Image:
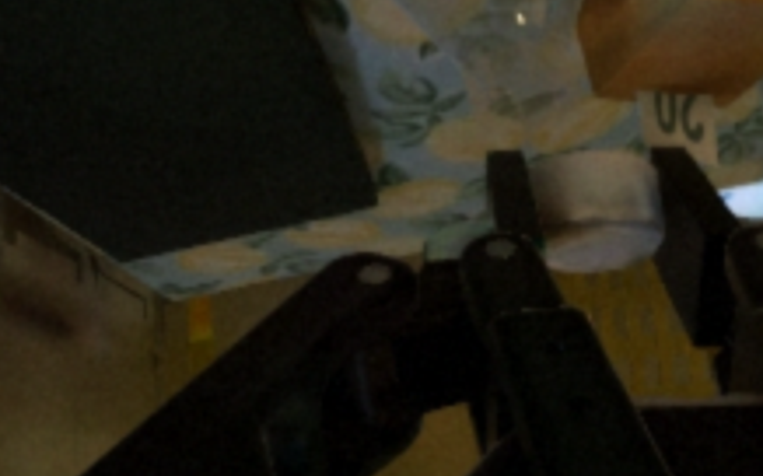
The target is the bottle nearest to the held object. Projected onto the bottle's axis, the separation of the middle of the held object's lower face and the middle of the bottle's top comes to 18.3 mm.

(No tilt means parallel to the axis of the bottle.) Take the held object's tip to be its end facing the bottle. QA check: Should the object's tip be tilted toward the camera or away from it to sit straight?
The tip should be tilted 4.6° toward the camera.
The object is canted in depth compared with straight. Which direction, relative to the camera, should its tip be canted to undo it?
Toward the camera
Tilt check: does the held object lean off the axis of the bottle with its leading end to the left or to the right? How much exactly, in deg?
right, 7.9 degrees
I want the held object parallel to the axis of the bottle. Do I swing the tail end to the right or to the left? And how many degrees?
right, 7.9 degrees
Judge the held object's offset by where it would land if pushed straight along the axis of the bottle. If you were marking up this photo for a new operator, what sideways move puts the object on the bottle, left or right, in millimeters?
Left, 7.4 mm
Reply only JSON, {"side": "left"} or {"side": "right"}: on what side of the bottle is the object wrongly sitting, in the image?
{"side": "right"}
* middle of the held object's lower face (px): (585, 181)
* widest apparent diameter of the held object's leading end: 145 px
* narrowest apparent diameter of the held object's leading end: 62 px
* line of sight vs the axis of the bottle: 63.4 degrees
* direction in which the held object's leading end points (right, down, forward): [-0.03, -0.87, 0.50]
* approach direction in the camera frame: [-0.18, -0.88, 0.45]
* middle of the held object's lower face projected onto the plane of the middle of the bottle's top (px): (563, 101)
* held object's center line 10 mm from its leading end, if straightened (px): (598, 228)
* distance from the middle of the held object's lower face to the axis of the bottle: 7.4 mm
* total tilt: 9.2 degrees
